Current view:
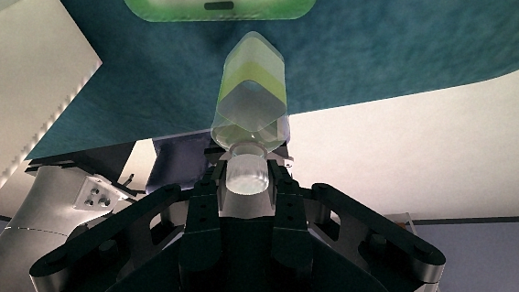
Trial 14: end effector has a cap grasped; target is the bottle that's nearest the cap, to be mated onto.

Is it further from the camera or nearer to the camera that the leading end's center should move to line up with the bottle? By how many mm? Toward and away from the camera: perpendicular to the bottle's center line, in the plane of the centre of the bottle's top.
0 mm
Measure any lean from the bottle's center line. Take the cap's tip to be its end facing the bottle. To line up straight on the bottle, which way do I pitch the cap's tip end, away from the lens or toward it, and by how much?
Toward the lens, 4°
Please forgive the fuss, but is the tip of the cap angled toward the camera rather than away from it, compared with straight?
No
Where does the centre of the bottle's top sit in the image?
[248, 153]
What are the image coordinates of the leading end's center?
[247, 165]
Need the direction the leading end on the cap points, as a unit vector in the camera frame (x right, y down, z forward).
[-0.03, -0.77, 0.64]
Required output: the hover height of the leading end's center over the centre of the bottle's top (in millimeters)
12 mm
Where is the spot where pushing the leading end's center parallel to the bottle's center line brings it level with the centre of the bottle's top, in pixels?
[248, 153]
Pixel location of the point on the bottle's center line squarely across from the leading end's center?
[247, 166]
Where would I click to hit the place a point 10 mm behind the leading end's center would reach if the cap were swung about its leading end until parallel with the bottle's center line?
[246, 177]
